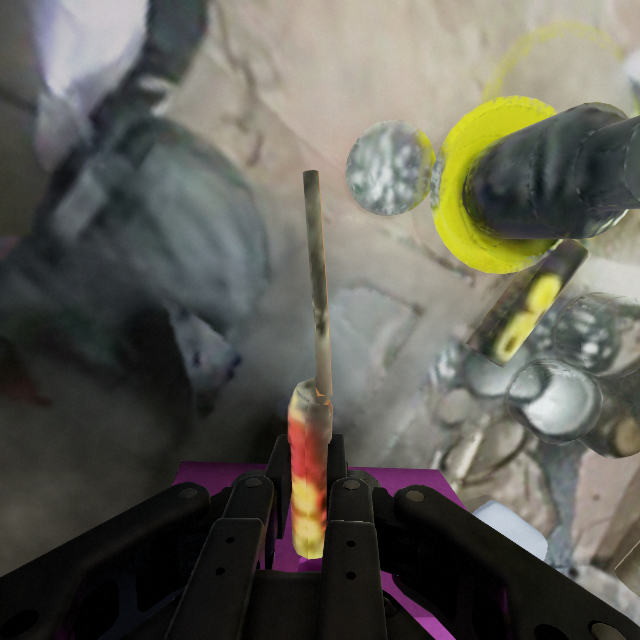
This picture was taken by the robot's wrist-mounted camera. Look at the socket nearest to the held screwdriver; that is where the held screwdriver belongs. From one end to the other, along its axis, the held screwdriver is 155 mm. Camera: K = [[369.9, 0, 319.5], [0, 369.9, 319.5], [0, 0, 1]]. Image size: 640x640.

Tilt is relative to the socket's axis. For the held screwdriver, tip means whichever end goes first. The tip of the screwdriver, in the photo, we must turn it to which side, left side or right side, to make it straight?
left
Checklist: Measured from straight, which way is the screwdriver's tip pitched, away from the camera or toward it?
The tip is pitched 3° away from the camera.
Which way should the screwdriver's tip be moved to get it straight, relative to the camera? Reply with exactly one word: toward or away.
toward
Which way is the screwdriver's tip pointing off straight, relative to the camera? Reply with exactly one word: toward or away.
away
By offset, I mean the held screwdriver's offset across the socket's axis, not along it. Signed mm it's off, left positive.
4.1 mm
